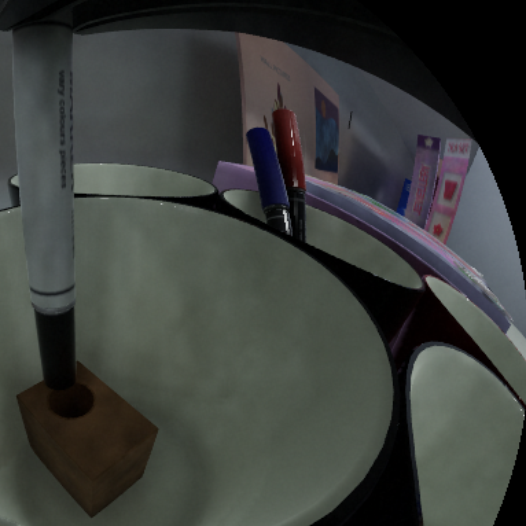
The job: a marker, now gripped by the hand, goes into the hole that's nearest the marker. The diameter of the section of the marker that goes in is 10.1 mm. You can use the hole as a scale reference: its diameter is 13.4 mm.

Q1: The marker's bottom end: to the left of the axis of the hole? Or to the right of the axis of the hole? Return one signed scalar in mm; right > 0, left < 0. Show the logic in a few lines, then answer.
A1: Lower end at [60, 378], hole at [71, 399]
Gap along the axis ≈ 2.7 mm
Pushed straight in, it lands at [60, 384]
Its miss has a component of 9.2 px left
Scale that way ≈ 3.31 px/mm
Offset = 9.2 / 3.31 = 2.8 mm
Answer: -2.8

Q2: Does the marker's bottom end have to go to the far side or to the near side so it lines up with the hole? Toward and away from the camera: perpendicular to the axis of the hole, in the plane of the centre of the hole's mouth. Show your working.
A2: Lower end at [60, 378], hole at [71, 399]
Gap along the axis ≈ 2.7 mm
Pushed straight in, it lands at [60, 384]
Its miss has a component of 15.6 px to the far side
Scale that way ≈ 2.51 px/mm
Offset = 15.6 / 2.51 = 6.2 mm
Answer: Near side

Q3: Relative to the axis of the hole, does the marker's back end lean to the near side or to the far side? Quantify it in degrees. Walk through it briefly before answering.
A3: If it were straight, the marker would be seen about 43° from end-on
It's seen about 43° from end-on
Its back end leans 43 - 43 = 0°
Answer: 0°

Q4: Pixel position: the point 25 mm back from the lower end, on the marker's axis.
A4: [54, 309]

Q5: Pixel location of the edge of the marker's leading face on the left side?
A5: [43, 380]

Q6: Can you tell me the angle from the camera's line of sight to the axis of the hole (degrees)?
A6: 39

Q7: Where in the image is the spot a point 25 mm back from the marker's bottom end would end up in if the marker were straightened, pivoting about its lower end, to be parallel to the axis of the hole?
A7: [54, 309]
